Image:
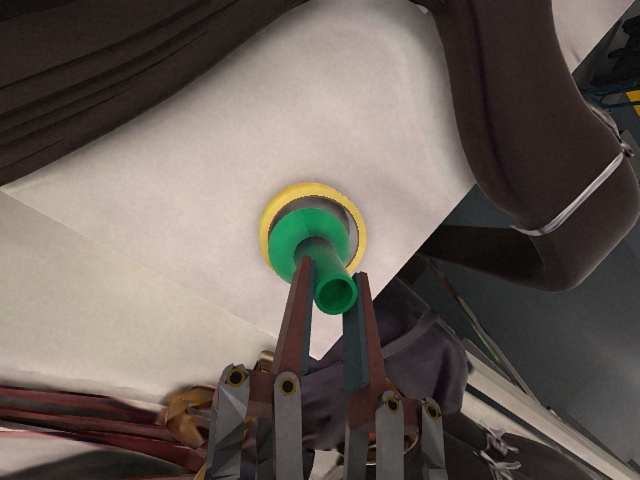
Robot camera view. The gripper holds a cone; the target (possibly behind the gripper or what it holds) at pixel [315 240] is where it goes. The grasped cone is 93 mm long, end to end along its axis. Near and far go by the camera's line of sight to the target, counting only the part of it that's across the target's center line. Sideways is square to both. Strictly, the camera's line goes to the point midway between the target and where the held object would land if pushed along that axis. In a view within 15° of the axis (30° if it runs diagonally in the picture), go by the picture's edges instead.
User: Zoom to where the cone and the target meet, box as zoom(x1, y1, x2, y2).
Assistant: zoom(210, 170, 420, 380)
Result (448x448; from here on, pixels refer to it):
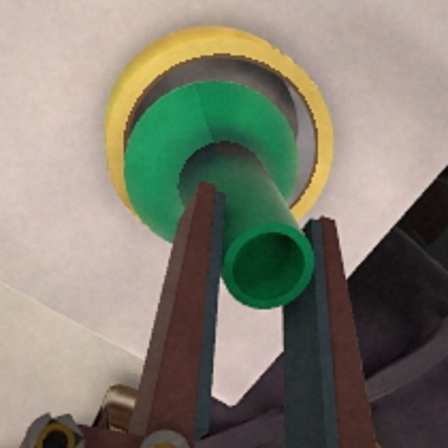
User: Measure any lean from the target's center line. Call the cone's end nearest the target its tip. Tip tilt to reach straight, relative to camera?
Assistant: 2.8° toward the camera.
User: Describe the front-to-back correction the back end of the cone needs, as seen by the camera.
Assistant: Leaning away from the camera
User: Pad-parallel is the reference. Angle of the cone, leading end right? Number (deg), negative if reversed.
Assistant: -1.5
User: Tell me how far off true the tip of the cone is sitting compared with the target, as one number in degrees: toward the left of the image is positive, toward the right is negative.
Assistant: 2.3°
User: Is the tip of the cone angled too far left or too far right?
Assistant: Too far left
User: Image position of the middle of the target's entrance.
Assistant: (224, 149)
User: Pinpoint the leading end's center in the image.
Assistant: (212, 167)
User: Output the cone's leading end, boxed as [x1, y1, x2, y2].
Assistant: [123, 80, 296, 248]
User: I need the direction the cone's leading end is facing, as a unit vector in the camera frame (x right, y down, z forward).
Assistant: [-0.18, -0.25, 0.95]
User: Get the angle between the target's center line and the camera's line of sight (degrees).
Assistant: 19.9°
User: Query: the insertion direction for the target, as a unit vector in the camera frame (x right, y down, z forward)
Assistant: [-0.17, -0.31, 0.94]
